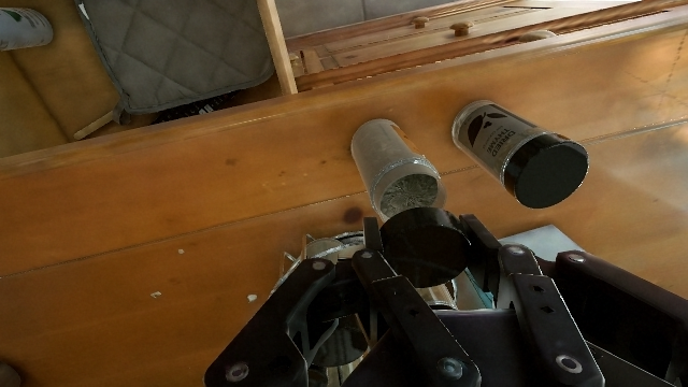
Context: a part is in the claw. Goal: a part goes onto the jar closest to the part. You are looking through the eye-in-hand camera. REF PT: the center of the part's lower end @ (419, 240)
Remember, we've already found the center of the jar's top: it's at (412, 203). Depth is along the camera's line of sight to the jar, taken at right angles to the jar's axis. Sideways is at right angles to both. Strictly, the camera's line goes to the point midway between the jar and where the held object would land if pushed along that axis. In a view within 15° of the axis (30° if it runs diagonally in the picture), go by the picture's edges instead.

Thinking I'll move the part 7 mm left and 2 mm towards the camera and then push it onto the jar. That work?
No. That move goes the wrong way. Tilt the part's tail end 10.3 deg right, pivoting on its leading end. Move the part 7 mm right and 2 mm towards the camera. Then push it straight on.
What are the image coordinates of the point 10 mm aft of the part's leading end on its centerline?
(423, 255)
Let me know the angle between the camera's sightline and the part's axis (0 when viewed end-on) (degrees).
46.0 deg
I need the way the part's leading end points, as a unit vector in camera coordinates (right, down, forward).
[0.01, -0.59, 0.81]
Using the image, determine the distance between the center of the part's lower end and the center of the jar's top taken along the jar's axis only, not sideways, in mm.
26 mm
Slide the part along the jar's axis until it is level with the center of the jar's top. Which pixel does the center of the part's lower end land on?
(404, 211)
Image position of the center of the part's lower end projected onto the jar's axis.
(429, 231)
